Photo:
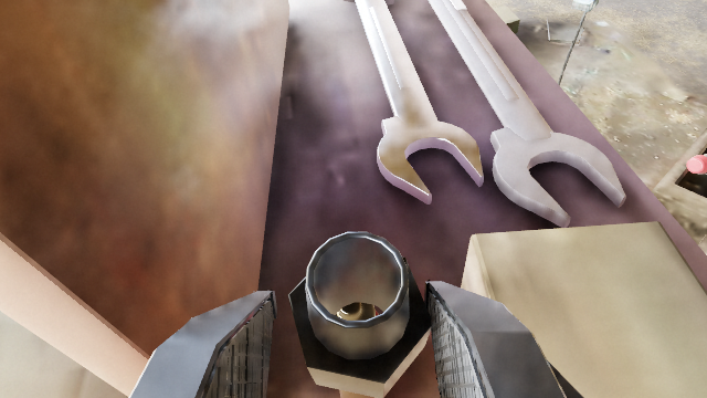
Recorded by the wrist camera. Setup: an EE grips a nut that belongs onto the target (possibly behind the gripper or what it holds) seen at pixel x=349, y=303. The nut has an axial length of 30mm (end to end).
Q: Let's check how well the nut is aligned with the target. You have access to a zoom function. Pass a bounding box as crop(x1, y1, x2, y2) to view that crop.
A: crop(230, 158, 470, 398)
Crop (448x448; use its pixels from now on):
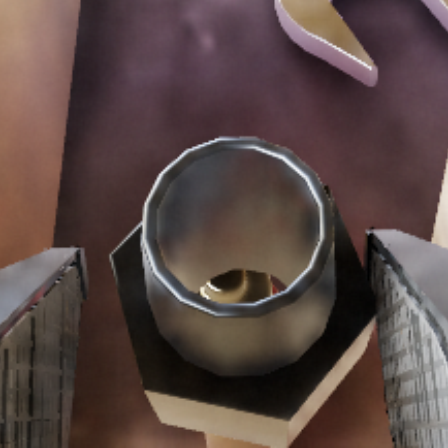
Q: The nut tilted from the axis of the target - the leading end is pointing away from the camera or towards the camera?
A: Away
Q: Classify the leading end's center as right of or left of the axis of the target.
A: Right
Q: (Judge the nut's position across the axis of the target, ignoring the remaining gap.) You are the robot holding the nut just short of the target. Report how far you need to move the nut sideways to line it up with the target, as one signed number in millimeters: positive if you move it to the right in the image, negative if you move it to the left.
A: -1.7 mm
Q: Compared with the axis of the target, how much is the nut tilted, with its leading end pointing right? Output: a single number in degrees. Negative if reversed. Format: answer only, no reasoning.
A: 0
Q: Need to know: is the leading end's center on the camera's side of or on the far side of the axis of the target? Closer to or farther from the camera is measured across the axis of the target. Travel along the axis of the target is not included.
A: Camera's side
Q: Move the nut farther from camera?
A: Yes
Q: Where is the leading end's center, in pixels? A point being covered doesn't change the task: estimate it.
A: [244, 329]
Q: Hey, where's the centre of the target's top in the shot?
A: [223, 271]
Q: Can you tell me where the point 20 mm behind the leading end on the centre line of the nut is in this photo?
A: [240, 265]
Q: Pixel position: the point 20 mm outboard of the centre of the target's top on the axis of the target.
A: [211, 163]
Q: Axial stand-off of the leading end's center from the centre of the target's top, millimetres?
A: 2.9 mm
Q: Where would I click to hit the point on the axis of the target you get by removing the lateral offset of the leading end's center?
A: [222, 258]
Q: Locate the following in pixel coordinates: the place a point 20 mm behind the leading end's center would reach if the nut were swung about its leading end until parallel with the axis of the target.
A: [235, 219]
